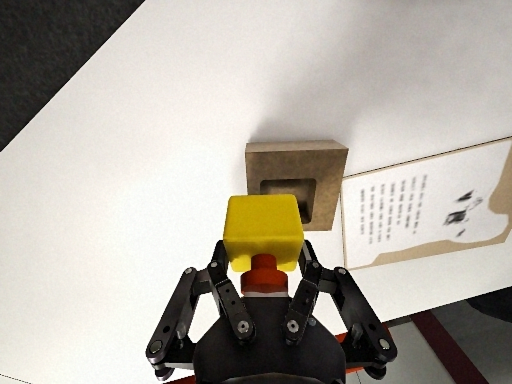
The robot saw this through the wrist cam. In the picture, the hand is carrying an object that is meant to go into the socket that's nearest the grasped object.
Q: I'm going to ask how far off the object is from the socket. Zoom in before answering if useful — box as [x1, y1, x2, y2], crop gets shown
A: [150, 110, 340, 300]
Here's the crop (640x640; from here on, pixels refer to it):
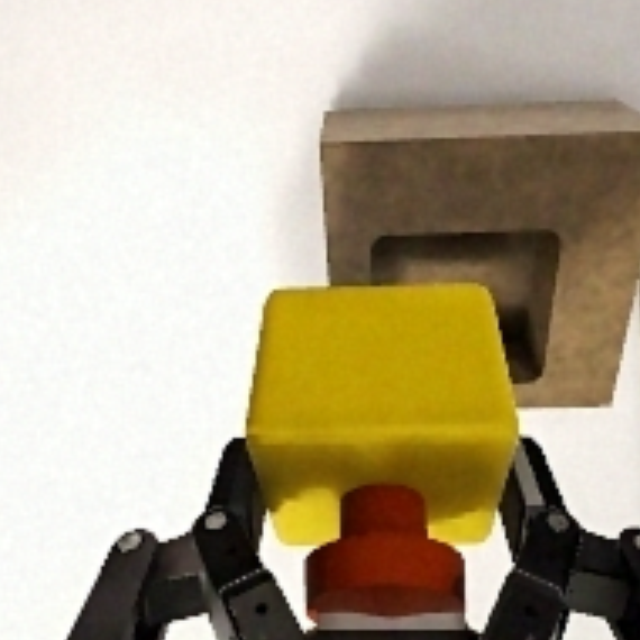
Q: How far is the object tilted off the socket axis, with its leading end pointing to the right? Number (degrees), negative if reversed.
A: 4
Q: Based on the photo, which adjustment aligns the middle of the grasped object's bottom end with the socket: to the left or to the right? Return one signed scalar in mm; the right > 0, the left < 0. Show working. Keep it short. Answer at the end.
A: Leading end at (378, 349), socket at (461, 314)
Gap along the axis ≈ 30.8 mm
Pushed straight in, it lands at (375, 303)
Its miss has a component of 83.1 px to the left
Scale that way ≈ 2.56 px/mm
Offset = 83.1 / 2.56 = 32.5 mm
Answer: 32.5
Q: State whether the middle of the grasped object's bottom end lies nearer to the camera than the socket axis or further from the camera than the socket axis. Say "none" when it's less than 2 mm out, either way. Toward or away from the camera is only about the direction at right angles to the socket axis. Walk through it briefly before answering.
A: Leading end at (378, 349), socket at (461, 314)
Gap along the axis ≈ 30.8 mm
Pushed straight in, it lands at (375, 303)
Its miss has a component of 25.9 px nearer to the camera
Scale that way ≈ 2.16 px/mm
Offset = 25.9 / 2.16 = 12.0 mm
Answer: Nearer
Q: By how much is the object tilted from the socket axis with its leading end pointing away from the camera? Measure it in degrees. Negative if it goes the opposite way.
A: -16
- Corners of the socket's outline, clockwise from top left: (369, 235), (563, 229), (542, 382), (374, 388)
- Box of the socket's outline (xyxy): [369, 229, 563, 388]
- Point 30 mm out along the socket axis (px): (475, 360)
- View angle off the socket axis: 34°
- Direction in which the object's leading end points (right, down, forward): [0.00, -0.70, 0.71]
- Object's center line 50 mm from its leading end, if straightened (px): (384, 456)
